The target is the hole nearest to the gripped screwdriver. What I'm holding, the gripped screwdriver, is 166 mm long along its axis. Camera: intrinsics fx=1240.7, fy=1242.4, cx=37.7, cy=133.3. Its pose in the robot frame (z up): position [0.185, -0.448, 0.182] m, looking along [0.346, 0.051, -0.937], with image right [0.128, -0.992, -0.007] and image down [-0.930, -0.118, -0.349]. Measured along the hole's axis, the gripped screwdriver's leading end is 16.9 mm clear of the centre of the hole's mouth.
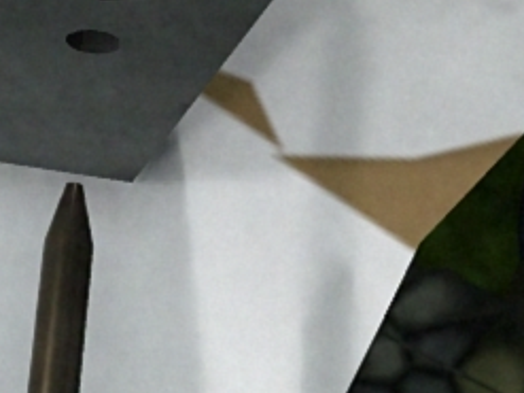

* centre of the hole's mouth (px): (93,42)
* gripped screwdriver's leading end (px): (74,184)
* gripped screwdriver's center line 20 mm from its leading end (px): (56,361)
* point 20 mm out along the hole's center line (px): (76,205)
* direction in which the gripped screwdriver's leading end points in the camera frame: [0.11, -0.95, 0.30]
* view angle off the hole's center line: 65.3°
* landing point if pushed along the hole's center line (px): (88,49)

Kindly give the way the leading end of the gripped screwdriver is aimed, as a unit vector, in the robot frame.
[1.00, 0.02, 0.05]

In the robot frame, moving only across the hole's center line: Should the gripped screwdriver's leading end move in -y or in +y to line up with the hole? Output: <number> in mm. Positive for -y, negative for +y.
+0.5

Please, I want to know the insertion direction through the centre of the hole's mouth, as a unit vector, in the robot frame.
[1.00, 0.02, 0.00]

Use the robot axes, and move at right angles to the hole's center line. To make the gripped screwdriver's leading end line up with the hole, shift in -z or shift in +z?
+z

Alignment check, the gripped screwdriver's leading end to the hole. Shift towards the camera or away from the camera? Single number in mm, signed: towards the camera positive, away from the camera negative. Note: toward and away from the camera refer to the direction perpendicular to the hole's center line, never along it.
+2.2

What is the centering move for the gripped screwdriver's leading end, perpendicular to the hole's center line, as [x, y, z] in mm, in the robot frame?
[0.0, -0.5, 2.2]

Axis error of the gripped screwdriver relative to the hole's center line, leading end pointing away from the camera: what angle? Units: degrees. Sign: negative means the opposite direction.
-2.8

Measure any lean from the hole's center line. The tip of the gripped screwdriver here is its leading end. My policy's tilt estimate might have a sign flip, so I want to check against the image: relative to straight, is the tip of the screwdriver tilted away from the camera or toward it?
The tip is tilted toward the camera.
